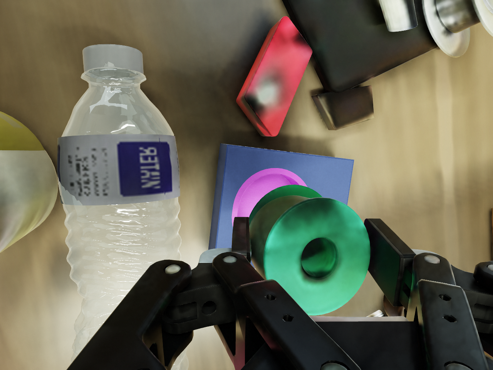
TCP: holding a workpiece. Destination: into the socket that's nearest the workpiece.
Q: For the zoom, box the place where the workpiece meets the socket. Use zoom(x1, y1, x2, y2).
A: zoom(170, 140, 370, 340)
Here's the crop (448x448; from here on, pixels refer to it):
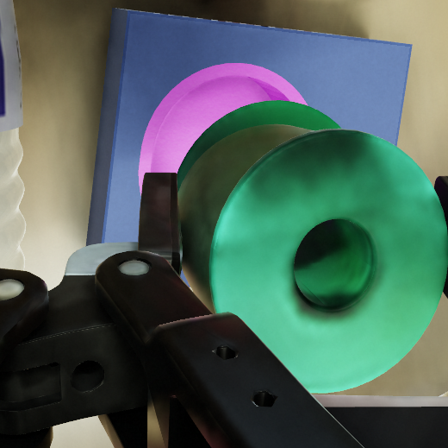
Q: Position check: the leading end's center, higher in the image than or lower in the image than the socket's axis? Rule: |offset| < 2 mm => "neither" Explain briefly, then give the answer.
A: Leading end at (270, 208), socket at (231, 161)
Gap along the axis ≈ 56.9 mm
Pushed straight in, it lands at (205, 157)
Its miss has a component of 5.1 px up in the image
Scale that way ≈ 3.3 px/mm
Offset = 5.1 / 3.3 = 1.5 mm
Final answer: neither
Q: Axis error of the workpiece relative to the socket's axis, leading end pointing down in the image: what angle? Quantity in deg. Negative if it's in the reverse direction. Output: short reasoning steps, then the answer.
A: Leading end at (270, 208)
30 mm back along its center line: (323, 250)
If it were straight, that would be at (323, 249)
The difference has a component of 0.6 px down in the image
At about 5.02 px/mm, that's 0.6 / 5.02 = 0.1 mm
Its tail end leans asin(0.1 / 30) = 0° that way
Final answer: 0
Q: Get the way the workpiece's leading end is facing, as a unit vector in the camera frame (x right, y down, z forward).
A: [-0.23, -0.14, 0.96]
